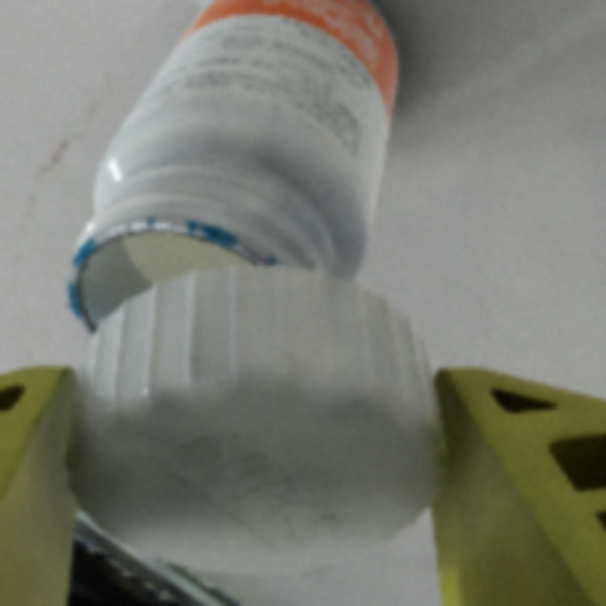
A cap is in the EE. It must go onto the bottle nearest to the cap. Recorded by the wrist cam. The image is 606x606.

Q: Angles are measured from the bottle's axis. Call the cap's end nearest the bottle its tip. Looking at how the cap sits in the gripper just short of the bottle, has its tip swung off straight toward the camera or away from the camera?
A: Its tip has swung 4° away from the camera.
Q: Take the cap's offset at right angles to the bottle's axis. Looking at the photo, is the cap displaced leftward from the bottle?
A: No
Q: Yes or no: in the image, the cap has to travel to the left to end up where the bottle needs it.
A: Yes
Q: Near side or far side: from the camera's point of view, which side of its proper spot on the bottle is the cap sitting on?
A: Near side
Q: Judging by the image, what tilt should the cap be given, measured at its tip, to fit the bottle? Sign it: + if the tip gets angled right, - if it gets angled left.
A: 14°
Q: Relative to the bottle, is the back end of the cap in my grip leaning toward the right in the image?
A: Yes
